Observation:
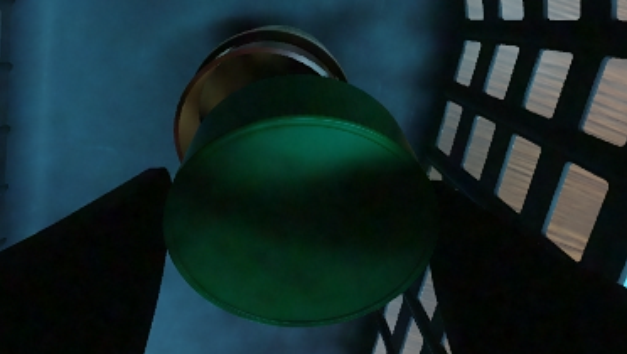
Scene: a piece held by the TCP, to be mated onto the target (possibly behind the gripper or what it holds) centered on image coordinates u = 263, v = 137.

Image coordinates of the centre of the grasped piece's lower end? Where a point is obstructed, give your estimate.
[298, 176]
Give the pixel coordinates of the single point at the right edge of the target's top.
[353, 149]
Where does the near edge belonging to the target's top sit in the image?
[273, 47]
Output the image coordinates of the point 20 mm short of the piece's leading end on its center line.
[300, 228]
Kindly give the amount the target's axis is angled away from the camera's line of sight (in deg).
22.5°
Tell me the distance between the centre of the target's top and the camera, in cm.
10.9 cm
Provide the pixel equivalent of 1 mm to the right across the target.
3.1
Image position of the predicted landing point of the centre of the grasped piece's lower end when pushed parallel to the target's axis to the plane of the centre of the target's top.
[298, 165]
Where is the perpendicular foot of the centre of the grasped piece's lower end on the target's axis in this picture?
[260, 146]
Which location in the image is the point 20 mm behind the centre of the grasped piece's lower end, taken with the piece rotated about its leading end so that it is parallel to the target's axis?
[298, 216]
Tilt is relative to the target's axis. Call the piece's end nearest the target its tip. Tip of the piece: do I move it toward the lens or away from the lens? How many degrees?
Away from the lens, 9.9°
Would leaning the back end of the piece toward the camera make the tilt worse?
No
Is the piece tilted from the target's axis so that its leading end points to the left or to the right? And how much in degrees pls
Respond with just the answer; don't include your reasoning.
Left, 3.0°
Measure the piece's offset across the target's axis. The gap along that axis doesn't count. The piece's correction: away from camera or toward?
Toward the camera.
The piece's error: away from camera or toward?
Away from the camera.
